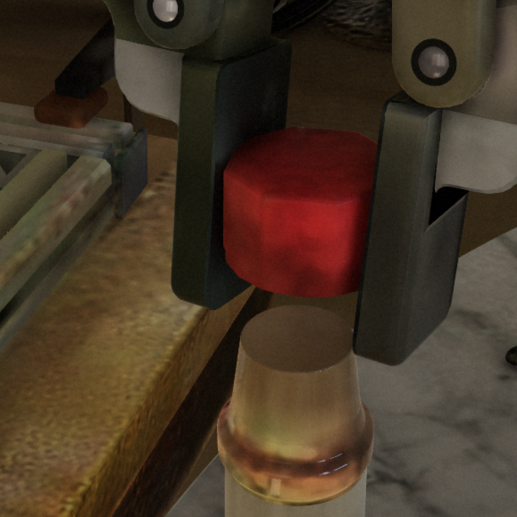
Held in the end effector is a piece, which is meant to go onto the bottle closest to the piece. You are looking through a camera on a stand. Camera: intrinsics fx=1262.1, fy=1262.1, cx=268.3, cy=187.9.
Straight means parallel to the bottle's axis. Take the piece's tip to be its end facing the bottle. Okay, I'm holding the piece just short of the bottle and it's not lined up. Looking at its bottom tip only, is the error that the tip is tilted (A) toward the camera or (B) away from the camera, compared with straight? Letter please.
A
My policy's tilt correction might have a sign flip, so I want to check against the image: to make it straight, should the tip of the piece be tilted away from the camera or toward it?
The tip should be tilted away from the camera.
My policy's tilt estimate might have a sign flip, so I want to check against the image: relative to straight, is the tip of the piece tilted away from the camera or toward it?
The tip is tilted toward the camera.
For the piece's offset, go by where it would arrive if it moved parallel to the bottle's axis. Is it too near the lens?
Yes
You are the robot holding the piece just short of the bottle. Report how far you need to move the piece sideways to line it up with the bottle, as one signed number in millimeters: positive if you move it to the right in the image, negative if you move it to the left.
-1.6 mm
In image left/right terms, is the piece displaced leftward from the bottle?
No
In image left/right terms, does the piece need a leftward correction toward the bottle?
Yes
